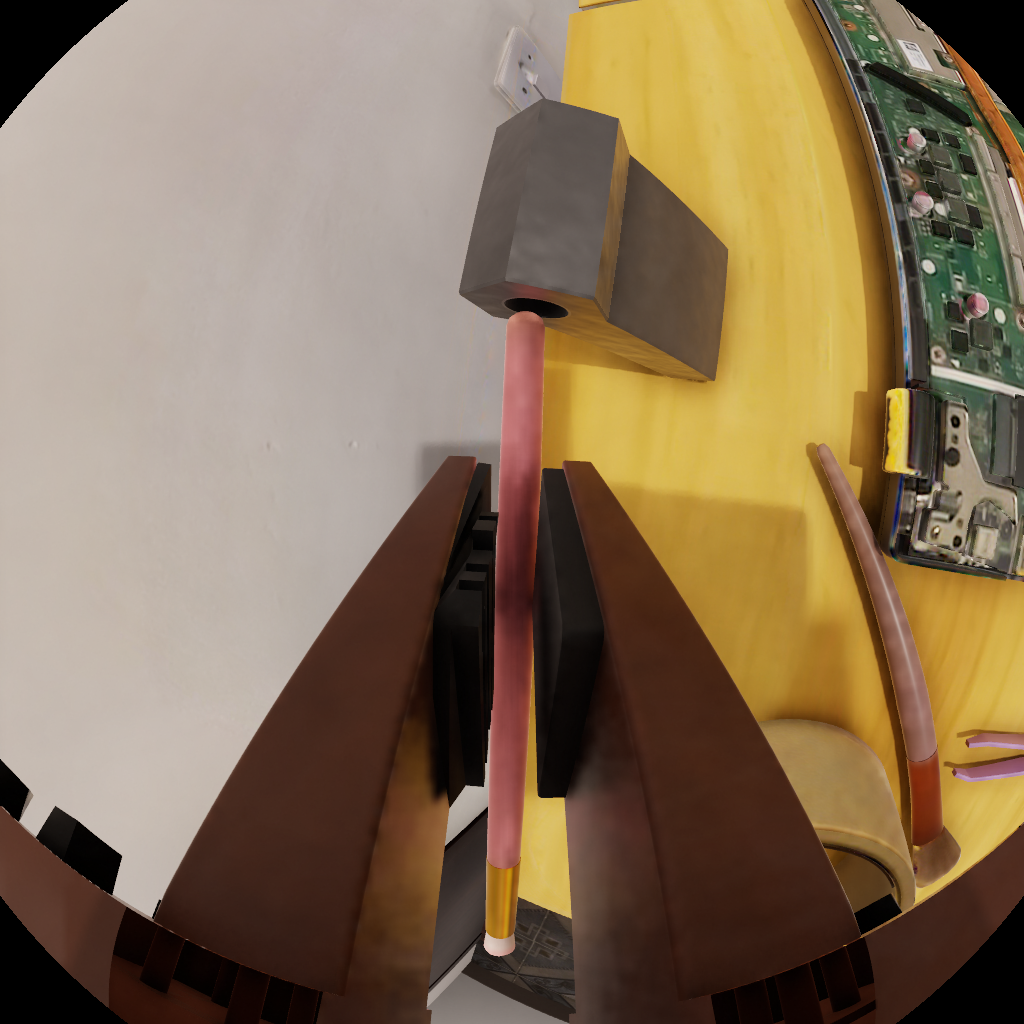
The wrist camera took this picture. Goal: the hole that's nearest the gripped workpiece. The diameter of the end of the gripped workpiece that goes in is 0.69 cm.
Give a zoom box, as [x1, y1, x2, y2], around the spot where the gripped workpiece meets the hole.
[400, 250, 620, 470]
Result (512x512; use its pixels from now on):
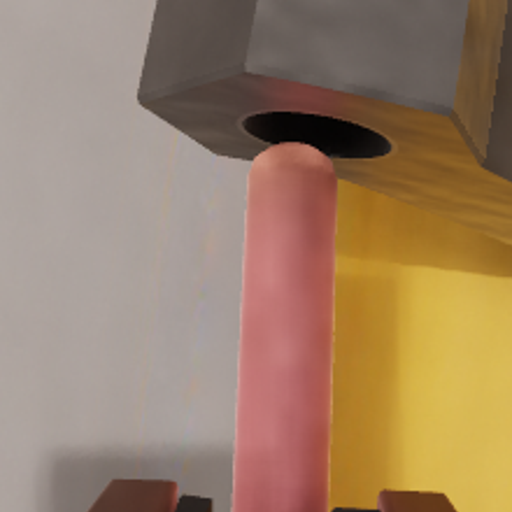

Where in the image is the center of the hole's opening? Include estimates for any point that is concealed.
(317, 136)

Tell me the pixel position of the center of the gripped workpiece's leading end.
(293, 149)

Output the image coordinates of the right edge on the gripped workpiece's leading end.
(333, 151)

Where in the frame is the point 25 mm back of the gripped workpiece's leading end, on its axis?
(281, 469)

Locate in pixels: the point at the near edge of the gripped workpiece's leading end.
(294, 133)

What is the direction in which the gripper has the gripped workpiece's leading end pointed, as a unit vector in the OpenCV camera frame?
[0.04, -1.00, -0.04]

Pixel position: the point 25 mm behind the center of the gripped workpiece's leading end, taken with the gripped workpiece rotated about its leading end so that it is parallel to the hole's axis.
(238, 466)

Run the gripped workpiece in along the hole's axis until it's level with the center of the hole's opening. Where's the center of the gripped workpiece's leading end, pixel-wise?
(296, 132)

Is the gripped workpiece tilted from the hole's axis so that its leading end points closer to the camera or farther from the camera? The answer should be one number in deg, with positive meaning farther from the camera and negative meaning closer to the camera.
+9

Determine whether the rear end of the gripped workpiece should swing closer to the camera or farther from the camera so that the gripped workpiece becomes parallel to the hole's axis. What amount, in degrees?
Farther, 9 deg

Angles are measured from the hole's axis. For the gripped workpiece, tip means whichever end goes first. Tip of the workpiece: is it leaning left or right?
Left.

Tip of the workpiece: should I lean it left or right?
Right.
